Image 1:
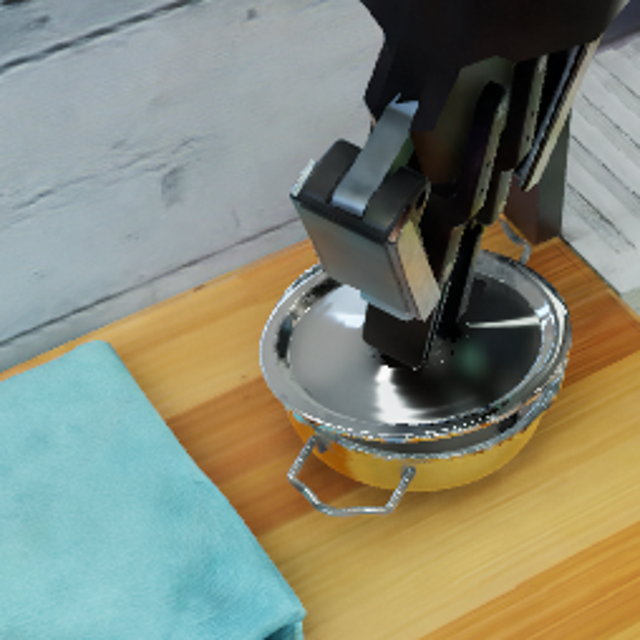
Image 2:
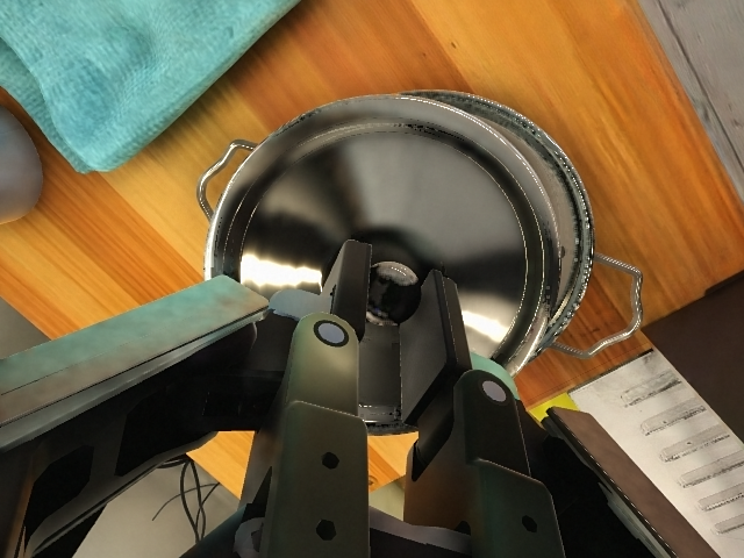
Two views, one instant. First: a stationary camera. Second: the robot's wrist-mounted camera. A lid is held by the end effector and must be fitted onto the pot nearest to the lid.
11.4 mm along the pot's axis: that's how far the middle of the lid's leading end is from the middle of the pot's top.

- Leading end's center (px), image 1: (414, 342)
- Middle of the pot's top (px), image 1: (416, 342)
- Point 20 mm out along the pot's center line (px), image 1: (418, 298)
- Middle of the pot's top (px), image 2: (423, 265)
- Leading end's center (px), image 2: (384, 280)
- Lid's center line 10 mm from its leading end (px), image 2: (387, 293)
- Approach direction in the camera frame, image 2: [0.08, -0.43, 0.90]
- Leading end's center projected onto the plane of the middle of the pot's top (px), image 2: (387, 264)
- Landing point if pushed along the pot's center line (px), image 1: (413, 367)
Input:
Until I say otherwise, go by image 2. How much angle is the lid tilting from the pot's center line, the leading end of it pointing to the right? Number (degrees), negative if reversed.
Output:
-8
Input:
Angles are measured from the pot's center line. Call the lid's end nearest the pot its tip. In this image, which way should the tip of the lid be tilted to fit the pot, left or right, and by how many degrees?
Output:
Right, 8 degrees
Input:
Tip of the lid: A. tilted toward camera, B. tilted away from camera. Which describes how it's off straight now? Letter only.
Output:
B
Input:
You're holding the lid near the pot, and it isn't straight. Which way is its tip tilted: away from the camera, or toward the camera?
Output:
away
